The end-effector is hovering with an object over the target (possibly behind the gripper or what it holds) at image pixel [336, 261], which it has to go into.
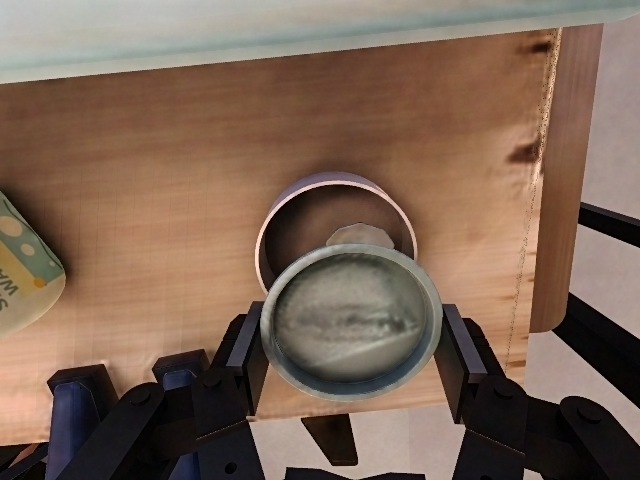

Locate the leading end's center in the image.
(349, 317)

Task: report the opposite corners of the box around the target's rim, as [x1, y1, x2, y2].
[259, 185, 414, 327]

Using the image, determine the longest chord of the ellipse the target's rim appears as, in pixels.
157 px

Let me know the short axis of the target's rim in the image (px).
143 px

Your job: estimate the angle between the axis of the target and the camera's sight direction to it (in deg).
23 degrees

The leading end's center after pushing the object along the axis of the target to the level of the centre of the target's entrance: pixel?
(347, 306)

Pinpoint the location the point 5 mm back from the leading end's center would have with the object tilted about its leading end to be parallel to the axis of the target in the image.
(350, 324)

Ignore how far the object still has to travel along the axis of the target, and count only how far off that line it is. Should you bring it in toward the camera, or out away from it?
In toward the camera

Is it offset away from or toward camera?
Away

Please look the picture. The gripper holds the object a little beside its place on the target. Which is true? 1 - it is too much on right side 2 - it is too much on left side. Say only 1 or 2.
1

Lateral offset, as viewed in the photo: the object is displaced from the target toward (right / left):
Right
